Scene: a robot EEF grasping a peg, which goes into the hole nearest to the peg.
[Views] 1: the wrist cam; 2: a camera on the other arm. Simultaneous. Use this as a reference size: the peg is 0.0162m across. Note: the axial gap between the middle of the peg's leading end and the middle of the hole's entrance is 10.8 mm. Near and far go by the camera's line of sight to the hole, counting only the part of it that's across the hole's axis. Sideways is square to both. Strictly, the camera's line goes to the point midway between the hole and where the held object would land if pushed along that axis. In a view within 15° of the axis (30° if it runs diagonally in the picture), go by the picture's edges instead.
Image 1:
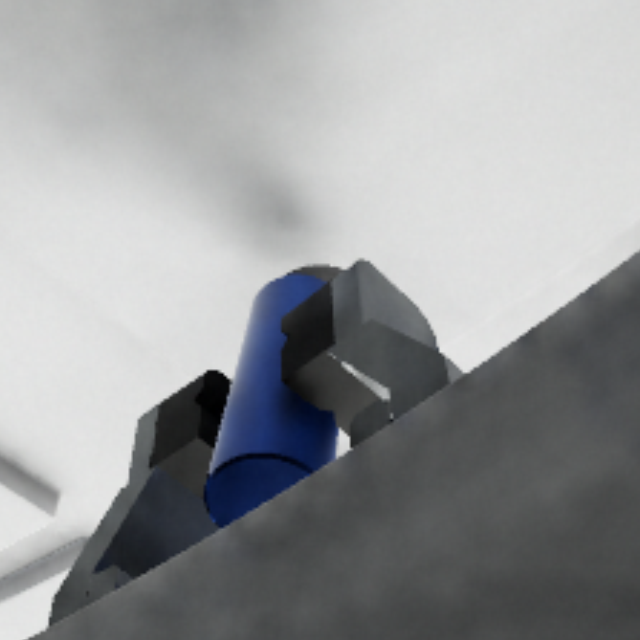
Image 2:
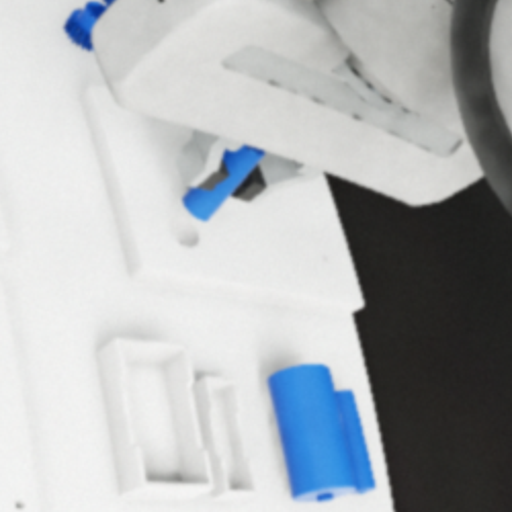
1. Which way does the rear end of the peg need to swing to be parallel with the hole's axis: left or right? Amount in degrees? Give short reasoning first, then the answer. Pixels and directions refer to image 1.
Leading end at [299, 315]
30 mm back along its center line: [281, 420]
If it were straight, that would be at [299, 453]
The difference has a component of 16.9 px left
At about 7.01 px/mm, that's 16.9 / 7.01 = 2.4 mm
Its rear end leans asin(2.4 / 30) = 5° that way, so its leading end points right
Answer: right, 5°
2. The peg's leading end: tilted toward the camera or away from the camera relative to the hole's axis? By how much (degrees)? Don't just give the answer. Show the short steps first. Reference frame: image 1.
If it were straight, the peg would be seen about 43° from end-on
It's seen about 30° from end-on
Its rear end leans 43 - 30 = 13° toward the camera, so its leading end points away from the camera
Answer: away, 13°
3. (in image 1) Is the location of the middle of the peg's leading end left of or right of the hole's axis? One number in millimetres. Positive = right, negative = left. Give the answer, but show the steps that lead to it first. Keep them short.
Leading end at [299, 315], hole at [318, 301]
Gap along the axis ≈ 10.8 mm
Pushed straight in, it lands at [299, 274]
Its miss has a component of 18.8 px left
Scale that way ≈ 5.69 px/mm
Offset = 18.8 / 5.69 = 3.3 mm
Answer: -3.3
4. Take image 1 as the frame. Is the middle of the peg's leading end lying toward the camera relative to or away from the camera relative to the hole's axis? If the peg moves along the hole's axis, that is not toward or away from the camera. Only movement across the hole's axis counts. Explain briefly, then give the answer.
Image 1: leading end at [299, 315], hole at [318, 301]
Image 2: leading end at [195, 208], hole at [184, 231]
Let g be the gap along the axis, d the offset away from image 1's camera, and s the offset to the right in image 1
s ≈ -3.3 mm
In image 1 it looks 2.3 mm out along the axis: 0.67 g + 0.75 d + 0.01 s = 2.3
In image 2 it looks 11.7 mm out along the axis: 0.73 g - 0.67 d + 0.15 s = 11.7
Solving: g = 10.7 mm, d = -6.5 mm
Answer: toward
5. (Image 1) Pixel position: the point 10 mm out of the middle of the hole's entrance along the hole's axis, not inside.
[319, 340]
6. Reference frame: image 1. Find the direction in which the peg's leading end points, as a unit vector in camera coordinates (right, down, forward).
[0.08, -0.27, 0.96]
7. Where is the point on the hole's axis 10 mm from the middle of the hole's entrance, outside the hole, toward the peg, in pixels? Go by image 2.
[195, 221]
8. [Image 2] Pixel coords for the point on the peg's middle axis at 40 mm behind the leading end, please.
[240, 154]
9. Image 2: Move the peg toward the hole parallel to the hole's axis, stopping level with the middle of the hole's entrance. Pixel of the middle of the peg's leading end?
[184, 218]
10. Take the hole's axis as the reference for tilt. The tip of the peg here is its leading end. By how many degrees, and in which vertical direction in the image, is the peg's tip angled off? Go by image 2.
7° down
